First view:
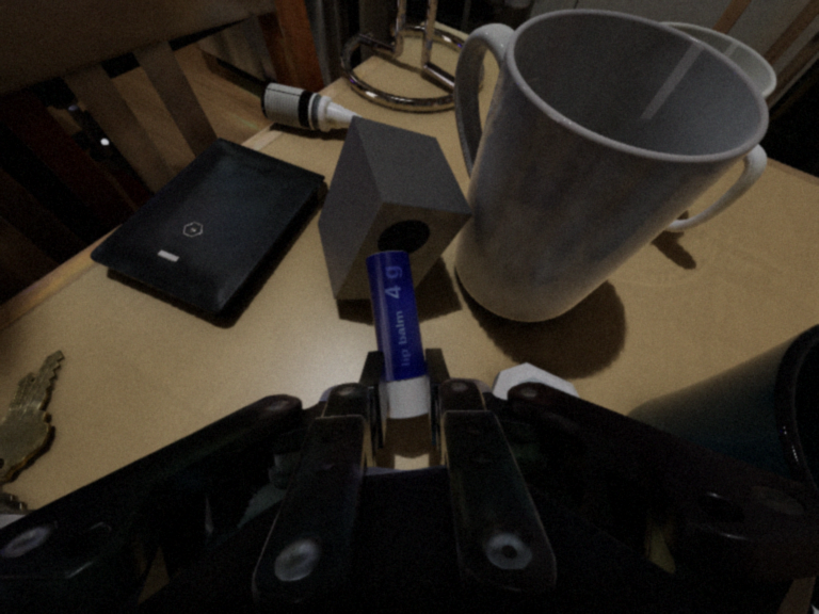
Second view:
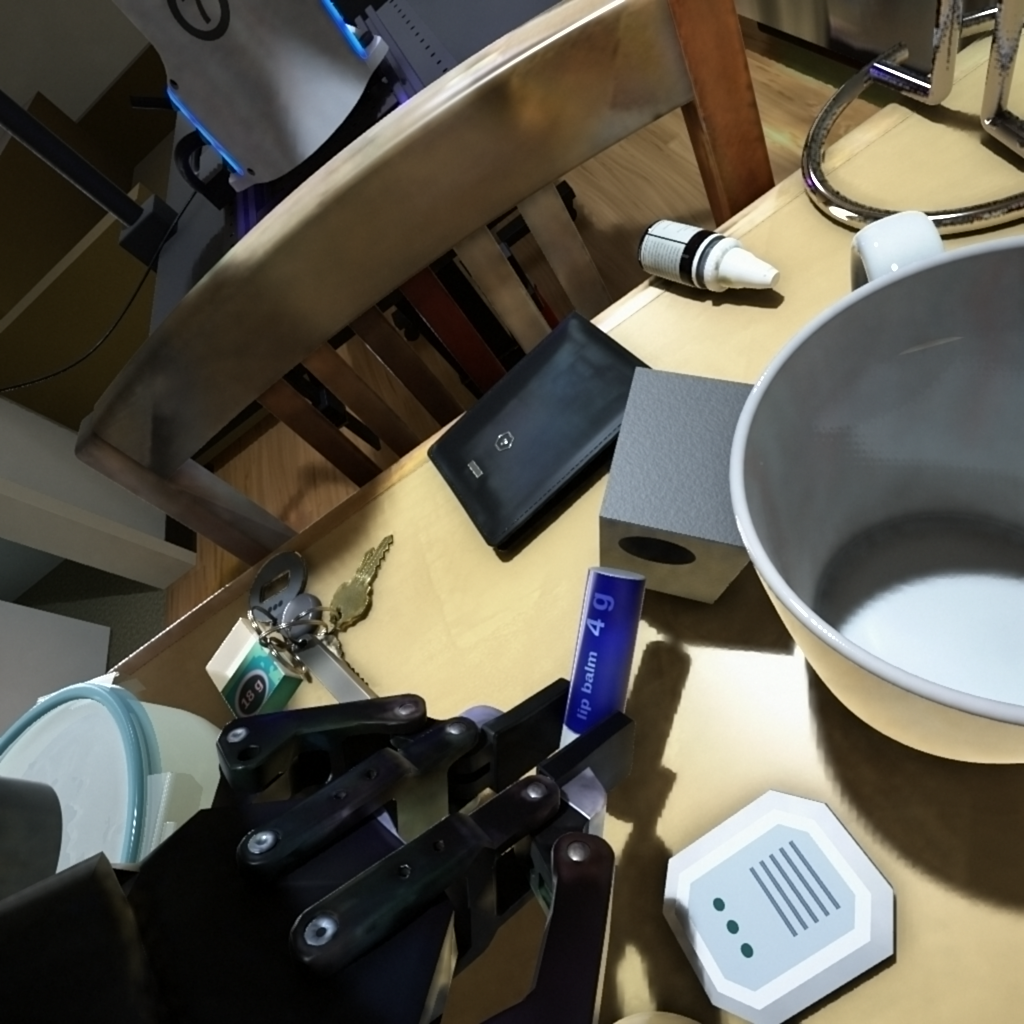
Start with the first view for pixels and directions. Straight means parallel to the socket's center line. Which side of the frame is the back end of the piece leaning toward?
Left

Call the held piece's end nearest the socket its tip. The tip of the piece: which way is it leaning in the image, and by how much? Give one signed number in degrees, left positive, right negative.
-10°

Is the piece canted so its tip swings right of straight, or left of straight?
Right

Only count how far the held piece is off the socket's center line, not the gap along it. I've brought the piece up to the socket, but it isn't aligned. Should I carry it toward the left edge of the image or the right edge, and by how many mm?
The right edge, 10 mm

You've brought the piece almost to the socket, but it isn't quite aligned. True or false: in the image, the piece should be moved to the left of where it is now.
False

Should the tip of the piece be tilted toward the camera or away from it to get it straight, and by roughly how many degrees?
Away from the camera, 20°

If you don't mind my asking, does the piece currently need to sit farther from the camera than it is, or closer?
farther

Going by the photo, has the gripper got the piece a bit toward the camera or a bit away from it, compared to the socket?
A bit toward the camera, 5 mm.

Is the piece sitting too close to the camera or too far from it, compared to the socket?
Too close
